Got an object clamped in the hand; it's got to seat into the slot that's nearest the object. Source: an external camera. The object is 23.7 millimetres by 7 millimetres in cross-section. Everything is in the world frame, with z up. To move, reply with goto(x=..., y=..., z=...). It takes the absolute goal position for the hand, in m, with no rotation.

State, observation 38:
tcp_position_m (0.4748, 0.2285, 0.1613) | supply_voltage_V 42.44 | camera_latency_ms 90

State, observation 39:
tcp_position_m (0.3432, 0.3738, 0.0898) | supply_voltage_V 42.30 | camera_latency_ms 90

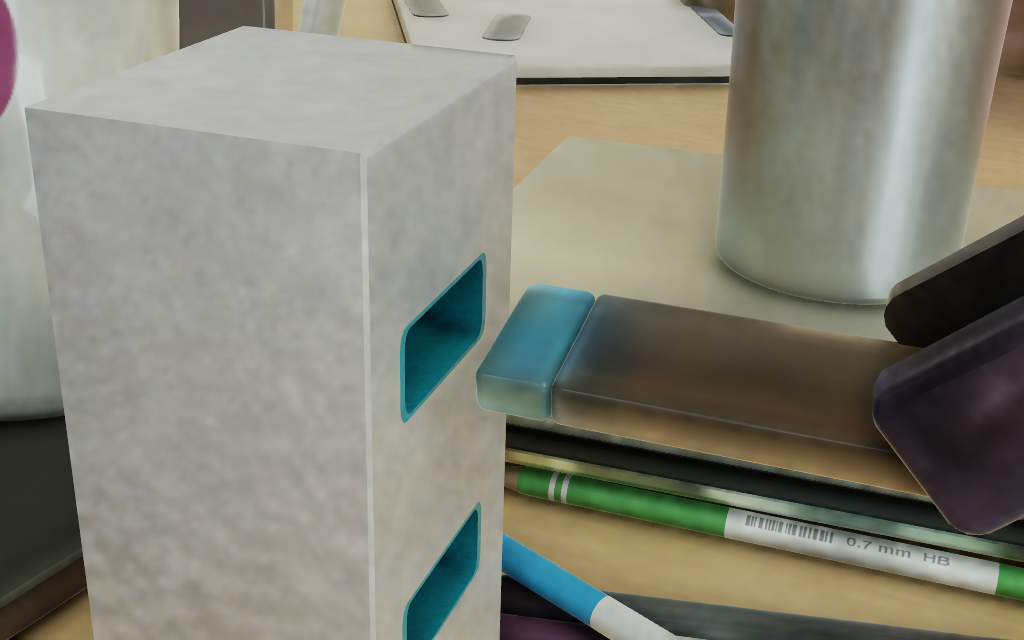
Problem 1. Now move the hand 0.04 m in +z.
goto(x=0.3432, y=0.3738, z=0.1298)

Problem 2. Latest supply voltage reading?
42.30 V
